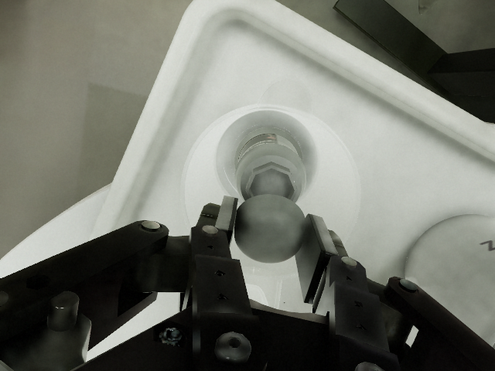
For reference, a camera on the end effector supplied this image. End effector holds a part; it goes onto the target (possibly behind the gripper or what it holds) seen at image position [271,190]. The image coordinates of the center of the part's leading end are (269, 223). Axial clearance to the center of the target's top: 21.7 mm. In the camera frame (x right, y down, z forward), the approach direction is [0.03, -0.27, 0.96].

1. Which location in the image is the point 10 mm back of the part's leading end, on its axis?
(268, 238)

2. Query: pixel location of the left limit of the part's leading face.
(234, 223)

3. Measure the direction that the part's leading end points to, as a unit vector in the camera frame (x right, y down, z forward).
[0.10, -0.57, 0.82]

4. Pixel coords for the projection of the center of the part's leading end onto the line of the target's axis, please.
(273, 205)

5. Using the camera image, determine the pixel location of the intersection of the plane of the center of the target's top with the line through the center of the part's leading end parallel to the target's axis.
(268, 206)

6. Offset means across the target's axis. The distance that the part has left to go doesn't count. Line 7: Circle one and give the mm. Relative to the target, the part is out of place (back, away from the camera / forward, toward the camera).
Back, away from the camera, 8.1 mm

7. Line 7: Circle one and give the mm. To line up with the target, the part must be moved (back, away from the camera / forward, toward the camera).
Forward, toward the camera, 8.1 mm

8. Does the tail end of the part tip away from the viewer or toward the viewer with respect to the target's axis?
Away

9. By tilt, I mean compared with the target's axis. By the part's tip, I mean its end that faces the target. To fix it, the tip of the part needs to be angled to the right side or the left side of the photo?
It needs to be angled to the left side.

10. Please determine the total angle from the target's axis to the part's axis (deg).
19.3
